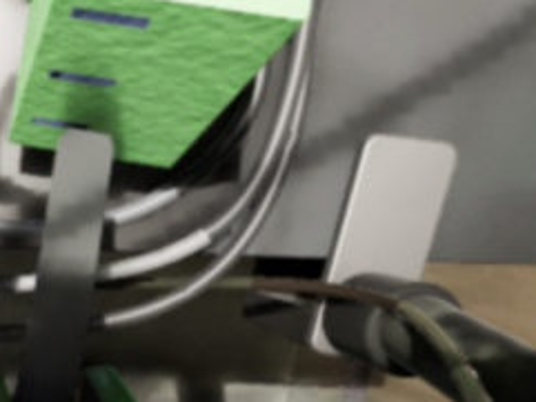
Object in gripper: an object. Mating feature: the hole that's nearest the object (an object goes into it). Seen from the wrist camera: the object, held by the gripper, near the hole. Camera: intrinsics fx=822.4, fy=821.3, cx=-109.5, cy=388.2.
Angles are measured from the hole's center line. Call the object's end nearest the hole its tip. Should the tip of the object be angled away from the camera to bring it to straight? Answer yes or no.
no
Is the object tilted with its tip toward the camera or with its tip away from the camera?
It's tilted 3° with its tip away from the camera.
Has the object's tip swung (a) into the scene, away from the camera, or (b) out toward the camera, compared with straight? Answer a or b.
a
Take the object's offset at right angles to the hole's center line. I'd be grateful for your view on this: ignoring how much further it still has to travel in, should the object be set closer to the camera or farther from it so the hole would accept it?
farther
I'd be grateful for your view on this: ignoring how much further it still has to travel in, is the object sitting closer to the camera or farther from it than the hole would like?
closer
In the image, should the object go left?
Yes
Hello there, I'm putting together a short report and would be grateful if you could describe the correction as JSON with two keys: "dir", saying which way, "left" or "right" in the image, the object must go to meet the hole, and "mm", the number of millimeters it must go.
{"dir": "left", "mm": 3.3}
